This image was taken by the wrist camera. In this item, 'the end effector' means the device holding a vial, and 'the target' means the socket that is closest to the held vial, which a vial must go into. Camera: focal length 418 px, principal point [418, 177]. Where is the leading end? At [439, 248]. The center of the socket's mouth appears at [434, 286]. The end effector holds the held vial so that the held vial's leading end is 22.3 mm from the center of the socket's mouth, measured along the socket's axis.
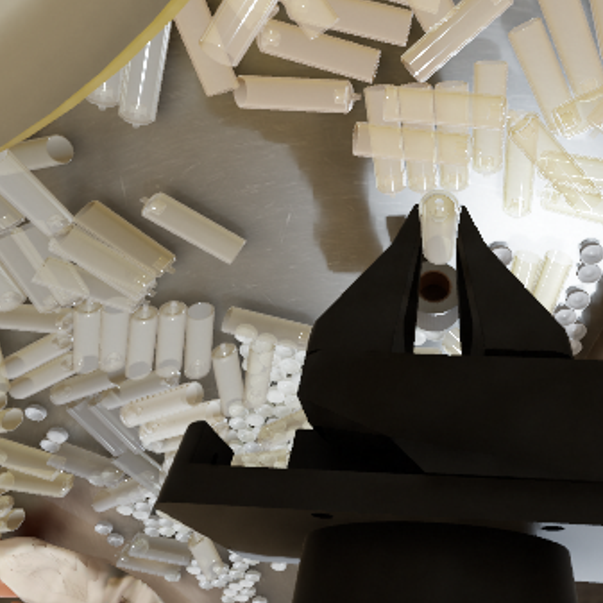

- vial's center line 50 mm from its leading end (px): [439, 206]
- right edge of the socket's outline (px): [450, 286]
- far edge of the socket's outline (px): [434, 271]
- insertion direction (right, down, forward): [0.02, 0.67, 0.75]
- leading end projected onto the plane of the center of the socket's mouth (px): [438, 273]
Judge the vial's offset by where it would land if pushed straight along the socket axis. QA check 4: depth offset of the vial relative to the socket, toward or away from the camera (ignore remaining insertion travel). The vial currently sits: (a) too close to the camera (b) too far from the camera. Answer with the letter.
b
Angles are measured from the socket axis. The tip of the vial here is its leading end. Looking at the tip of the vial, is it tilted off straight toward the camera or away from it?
Away
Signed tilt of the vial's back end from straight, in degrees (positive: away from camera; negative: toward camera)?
-16°
